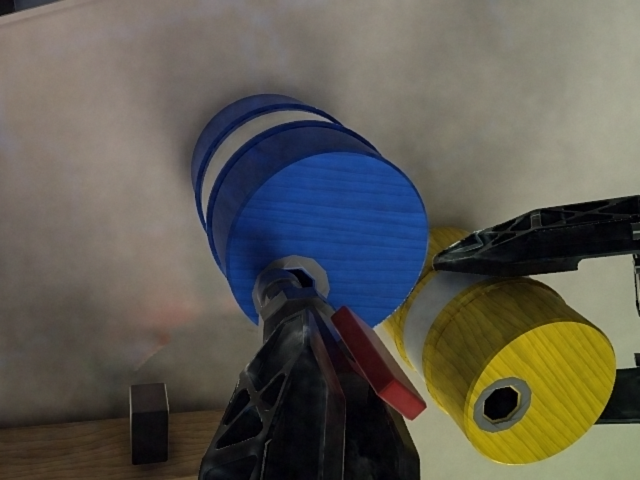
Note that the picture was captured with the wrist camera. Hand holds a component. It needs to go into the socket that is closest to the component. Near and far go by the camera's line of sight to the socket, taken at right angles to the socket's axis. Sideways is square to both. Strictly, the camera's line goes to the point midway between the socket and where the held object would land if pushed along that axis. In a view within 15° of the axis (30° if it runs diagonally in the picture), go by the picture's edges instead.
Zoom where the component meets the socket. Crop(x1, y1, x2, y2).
crop(200, 240, 350, 390)
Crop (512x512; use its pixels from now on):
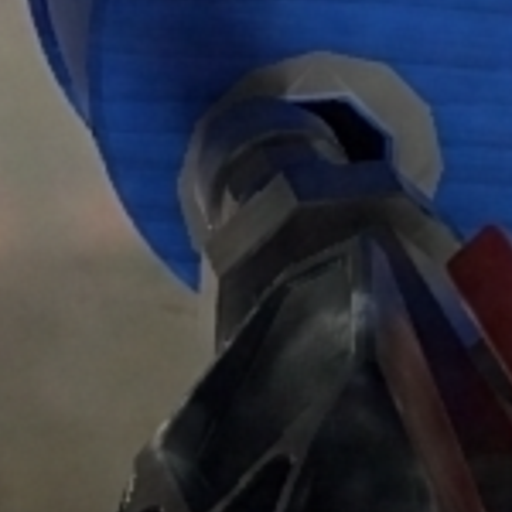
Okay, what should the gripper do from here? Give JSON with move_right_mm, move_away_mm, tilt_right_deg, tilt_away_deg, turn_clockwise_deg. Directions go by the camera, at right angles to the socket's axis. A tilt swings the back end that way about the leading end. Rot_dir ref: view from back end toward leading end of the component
{"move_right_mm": 2.9, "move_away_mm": 6.3, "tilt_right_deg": -1, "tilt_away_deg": -6, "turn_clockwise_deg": 0}
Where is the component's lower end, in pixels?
(254, 147)
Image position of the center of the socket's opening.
(312, 177)
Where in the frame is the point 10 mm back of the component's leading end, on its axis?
(289, 211)
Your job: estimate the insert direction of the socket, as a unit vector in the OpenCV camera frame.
[-0.28, -0.36, 0.89]
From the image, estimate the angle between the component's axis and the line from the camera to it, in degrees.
34.2°
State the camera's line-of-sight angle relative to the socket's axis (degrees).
29.6°
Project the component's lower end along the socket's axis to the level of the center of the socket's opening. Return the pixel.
(248, 135)
